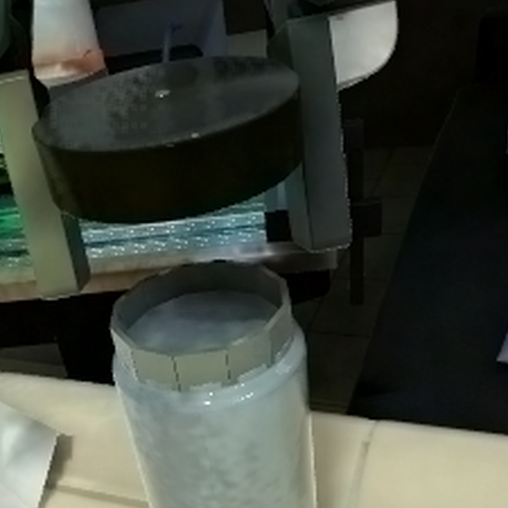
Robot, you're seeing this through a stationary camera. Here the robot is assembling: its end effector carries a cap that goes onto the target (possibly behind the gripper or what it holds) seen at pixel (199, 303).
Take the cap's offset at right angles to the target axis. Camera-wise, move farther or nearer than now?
Farther
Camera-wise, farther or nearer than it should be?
Nearer
